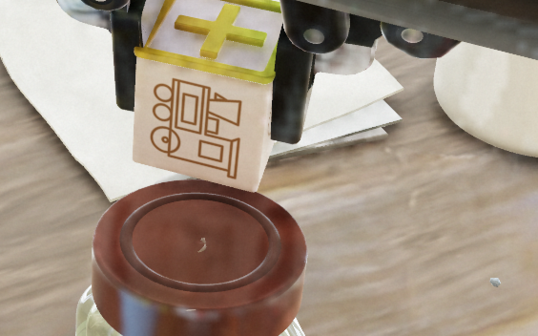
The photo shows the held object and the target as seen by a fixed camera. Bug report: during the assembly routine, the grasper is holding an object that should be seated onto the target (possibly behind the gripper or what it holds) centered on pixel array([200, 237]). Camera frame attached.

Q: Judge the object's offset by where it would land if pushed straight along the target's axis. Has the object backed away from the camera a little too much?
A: Yes
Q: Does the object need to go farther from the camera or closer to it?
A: Closer to the camera, by 30 mm.
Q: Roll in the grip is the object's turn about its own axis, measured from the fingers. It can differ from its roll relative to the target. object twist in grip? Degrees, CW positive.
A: +2°
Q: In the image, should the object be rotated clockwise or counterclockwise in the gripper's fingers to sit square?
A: counterclockwise
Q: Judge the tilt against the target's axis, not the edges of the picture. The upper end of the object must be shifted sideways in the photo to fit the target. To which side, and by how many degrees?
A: Left, 2°
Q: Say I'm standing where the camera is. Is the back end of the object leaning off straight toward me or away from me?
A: Toward
